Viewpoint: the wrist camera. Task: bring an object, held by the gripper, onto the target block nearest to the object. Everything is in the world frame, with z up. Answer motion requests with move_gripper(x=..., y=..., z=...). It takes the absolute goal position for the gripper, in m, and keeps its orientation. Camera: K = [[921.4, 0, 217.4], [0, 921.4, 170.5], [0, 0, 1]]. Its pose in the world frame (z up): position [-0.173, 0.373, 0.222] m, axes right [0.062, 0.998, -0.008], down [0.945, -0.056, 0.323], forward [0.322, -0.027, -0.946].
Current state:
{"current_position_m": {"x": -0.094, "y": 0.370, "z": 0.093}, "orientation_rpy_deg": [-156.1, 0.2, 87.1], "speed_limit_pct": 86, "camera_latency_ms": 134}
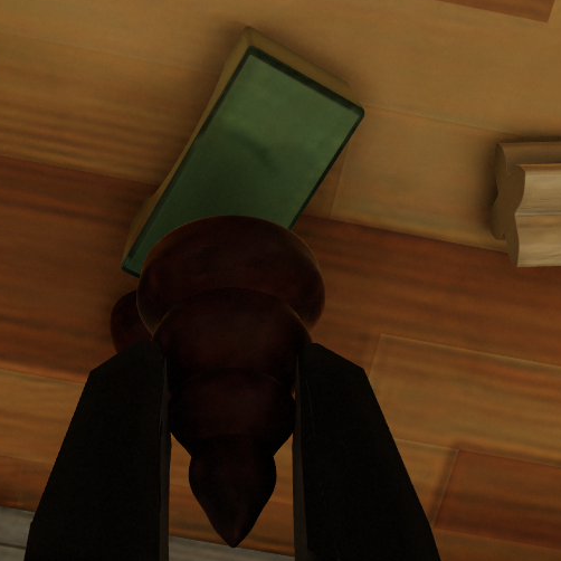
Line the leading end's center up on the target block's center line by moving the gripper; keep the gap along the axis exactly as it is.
move_gripper(x=-0.094, y=0.372, z=0.093)
